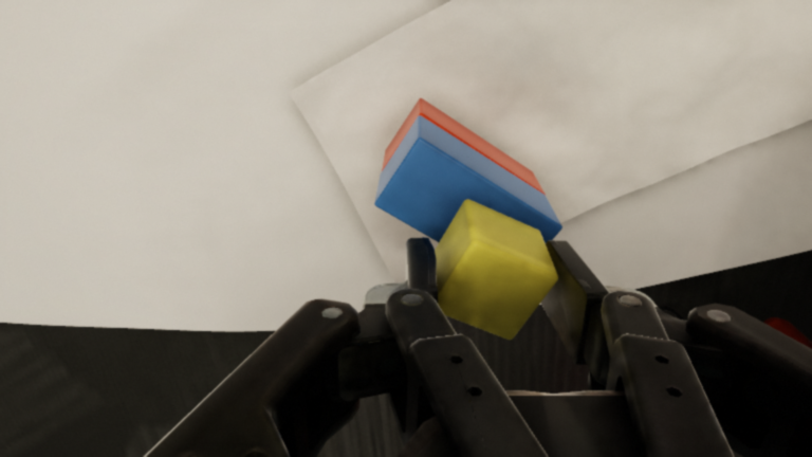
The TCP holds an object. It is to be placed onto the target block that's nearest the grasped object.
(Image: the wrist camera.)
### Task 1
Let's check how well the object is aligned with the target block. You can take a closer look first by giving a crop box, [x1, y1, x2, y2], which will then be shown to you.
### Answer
[310, 50, 710, 450]
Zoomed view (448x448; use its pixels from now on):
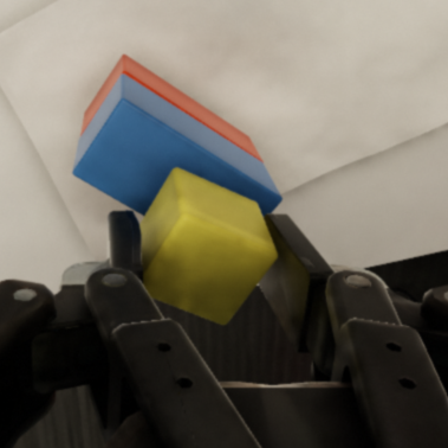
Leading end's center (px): (194, 218)
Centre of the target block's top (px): (178, 187)
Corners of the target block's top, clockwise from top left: (122, 96), (285, 199), (227, 266), (70, 175)
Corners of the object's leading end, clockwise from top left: (174, 163), (259, 201), (212, 268), (131, 235)
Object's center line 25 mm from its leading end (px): (204, 268)
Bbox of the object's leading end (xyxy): [131, 163, 259, 268]
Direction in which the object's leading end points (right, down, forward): [0.01, -0.50, 0.86]
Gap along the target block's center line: 2.4 mm
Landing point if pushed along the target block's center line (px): (193, 215)
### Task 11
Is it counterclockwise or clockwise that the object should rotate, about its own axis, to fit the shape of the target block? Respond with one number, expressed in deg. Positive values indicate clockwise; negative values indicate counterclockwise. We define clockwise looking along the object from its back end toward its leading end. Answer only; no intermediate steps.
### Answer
7
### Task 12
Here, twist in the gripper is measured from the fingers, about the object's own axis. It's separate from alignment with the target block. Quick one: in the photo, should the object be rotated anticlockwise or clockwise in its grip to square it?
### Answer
It should be rotated anticlockwise in its grip.
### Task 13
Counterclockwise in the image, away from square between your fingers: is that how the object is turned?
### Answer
No
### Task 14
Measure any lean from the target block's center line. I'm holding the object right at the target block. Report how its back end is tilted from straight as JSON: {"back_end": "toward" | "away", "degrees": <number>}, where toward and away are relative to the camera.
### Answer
{"back_end": "away", "degrees": 4}
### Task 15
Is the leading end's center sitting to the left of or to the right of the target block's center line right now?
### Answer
Right
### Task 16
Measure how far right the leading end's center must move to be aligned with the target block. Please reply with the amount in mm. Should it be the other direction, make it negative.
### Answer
-2.6
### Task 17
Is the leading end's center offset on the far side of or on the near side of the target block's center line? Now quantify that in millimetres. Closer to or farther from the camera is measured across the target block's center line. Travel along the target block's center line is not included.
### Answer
Far side, 10.3 mm
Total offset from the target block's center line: 10.6 mm
